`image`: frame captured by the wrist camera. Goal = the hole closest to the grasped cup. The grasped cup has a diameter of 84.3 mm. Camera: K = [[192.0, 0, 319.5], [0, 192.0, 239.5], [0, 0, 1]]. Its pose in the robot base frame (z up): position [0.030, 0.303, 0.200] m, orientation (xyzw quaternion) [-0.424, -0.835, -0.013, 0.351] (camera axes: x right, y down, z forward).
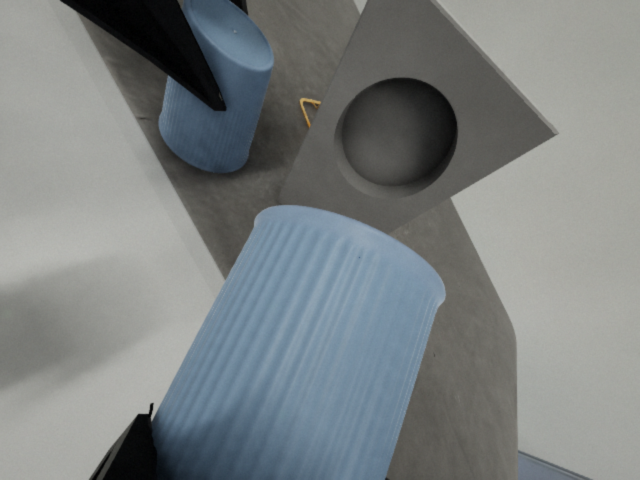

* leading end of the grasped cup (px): (338, 267)
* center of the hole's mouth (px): (387, 151)
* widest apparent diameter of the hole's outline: 129 px
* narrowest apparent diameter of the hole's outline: 116 px
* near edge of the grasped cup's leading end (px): (358, 218)
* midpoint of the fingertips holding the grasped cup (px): (245, 429)
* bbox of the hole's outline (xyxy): [333, 77, 457, 199]
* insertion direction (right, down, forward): [0.39, -0.72, 0.58]
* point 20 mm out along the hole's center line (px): (381, 164)
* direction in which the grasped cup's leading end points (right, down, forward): [0.41, -0.81, 0.41]
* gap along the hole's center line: 105.6 mm
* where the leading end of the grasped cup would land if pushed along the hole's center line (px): (384, 159)
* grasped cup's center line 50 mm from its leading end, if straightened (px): (283, 394)

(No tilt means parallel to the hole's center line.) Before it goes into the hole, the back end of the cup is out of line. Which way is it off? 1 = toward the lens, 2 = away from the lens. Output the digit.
2

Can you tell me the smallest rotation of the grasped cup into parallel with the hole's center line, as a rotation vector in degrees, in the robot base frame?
[0, -9, -6]

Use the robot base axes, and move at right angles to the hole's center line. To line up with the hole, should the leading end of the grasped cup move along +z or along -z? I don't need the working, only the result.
+z

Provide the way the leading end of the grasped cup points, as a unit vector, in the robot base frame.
[-0.98, -0.10, 0.16]

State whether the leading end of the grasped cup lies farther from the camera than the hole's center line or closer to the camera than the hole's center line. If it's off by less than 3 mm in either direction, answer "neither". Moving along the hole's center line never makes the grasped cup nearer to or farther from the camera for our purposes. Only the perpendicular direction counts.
farther

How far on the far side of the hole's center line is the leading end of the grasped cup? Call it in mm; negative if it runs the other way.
6.3
